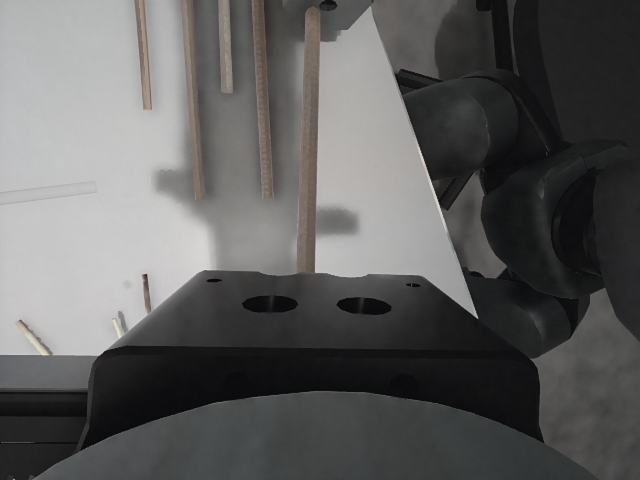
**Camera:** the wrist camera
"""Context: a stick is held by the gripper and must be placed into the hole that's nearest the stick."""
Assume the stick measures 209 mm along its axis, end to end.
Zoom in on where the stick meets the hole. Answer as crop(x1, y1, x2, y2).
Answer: crop(260, 0, 360, 100)
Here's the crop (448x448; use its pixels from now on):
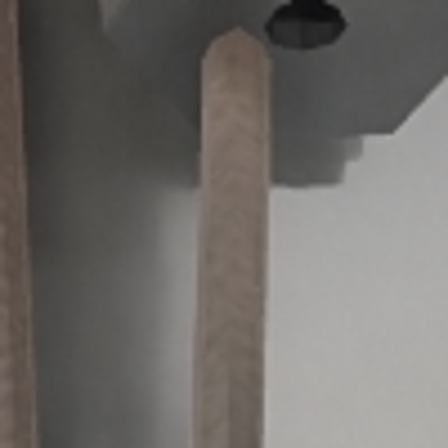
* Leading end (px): [236, 58]
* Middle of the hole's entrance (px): [306, 25]
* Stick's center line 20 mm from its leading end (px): [232, 204]
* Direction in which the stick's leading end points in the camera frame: [0.01, -0.95, 0.31]
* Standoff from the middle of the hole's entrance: 3.4 mm
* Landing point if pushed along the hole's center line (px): [234, 28]
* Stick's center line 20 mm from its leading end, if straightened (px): [247, 234]
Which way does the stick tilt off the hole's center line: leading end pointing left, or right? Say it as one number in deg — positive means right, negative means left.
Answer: +3
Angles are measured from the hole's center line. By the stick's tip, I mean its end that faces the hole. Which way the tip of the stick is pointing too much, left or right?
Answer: It points too much to the right.
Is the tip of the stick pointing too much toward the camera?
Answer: No
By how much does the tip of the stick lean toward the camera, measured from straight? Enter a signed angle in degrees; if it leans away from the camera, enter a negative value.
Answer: -13°
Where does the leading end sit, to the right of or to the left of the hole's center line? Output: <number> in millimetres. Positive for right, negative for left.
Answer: -7.7
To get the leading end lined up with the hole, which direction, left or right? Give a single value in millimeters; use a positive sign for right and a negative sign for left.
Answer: +7.7
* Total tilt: 14°
